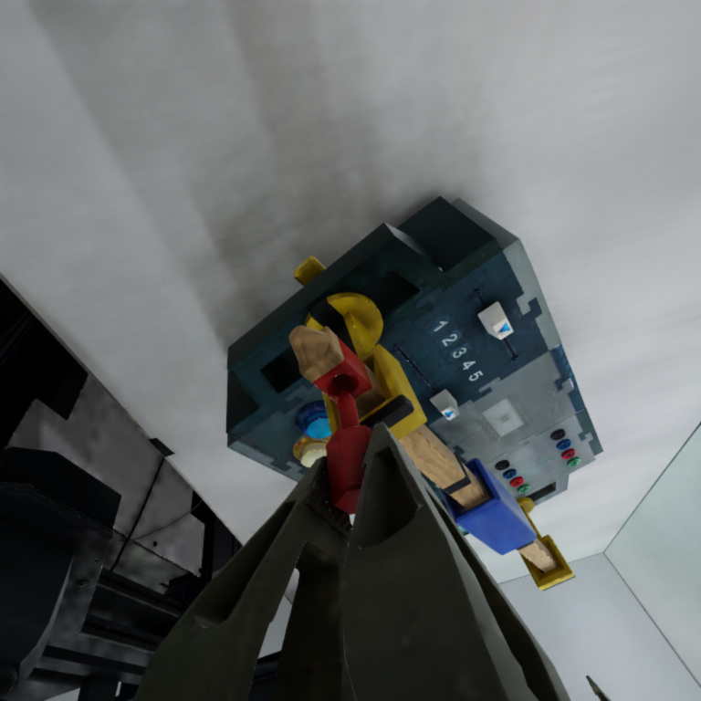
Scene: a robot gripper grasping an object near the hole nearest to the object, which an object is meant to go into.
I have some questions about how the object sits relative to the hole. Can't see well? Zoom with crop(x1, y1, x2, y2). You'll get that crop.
crop(290, 330, 420, 460)
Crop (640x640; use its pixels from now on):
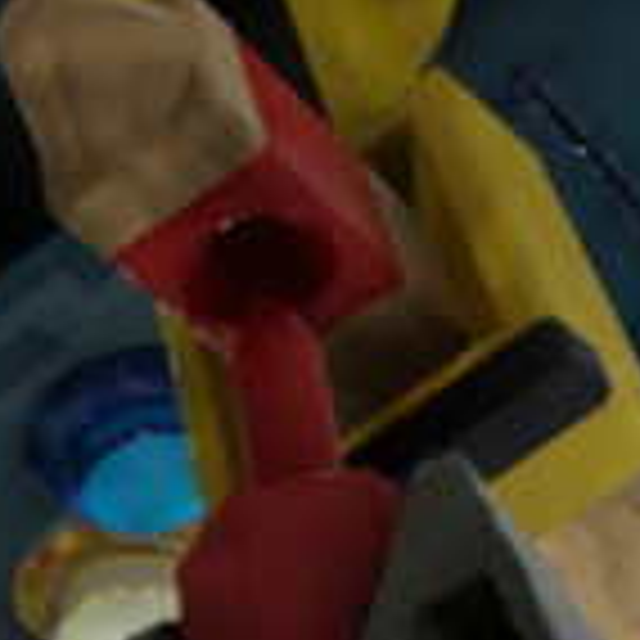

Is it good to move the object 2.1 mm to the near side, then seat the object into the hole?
Not yet. Swing the object's tail end 5° right, pivoting on its leading end. Then make that move, and guide it straight in.
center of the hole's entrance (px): [259, 271]
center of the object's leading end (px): [267, 309]
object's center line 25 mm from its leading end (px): [313, 578]
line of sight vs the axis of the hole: 46°
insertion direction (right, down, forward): [-0.22, -0.62, 0.75]
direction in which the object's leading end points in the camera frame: [-0.14, -0.65, 0.74]
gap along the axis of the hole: 2.2 mm
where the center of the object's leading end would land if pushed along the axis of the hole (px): [261, 290]
